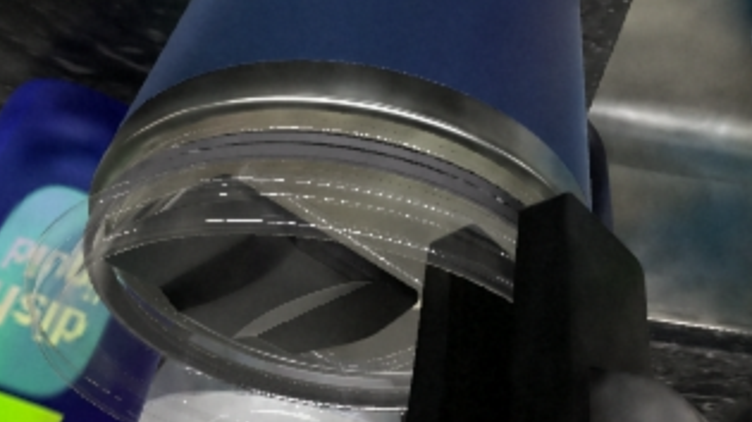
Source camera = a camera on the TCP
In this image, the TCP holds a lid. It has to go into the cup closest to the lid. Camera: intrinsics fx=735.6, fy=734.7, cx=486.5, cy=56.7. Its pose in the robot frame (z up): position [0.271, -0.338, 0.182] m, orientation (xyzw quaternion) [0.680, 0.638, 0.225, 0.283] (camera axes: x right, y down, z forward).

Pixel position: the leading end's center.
(342, 274)
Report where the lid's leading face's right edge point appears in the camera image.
(562, 313)
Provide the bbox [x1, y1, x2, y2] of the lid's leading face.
[103, 117, 572, 378]
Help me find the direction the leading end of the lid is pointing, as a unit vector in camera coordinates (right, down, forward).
[0.05, -0.67, 0.74]
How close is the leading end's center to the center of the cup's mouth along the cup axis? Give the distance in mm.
2.8 mm
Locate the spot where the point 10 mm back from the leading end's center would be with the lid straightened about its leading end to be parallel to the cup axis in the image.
(330, 329)
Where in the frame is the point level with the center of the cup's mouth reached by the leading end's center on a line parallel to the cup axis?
(345, 260)
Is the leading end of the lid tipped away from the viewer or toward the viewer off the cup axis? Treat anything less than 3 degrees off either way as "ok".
ok
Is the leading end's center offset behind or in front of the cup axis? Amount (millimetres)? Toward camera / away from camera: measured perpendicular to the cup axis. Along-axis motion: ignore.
In front, 3.6 mm
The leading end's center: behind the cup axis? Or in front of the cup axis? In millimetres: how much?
In front, 3.6 mm
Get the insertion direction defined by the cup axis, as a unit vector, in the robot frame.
[0.00, 0.00, -1.00]
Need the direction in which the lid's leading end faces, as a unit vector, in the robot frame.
[0.00, 0.00, -1.00]
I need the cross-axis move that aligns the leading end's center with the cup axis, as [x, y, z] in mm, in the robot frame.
[3.5, -1.0, 0.0]
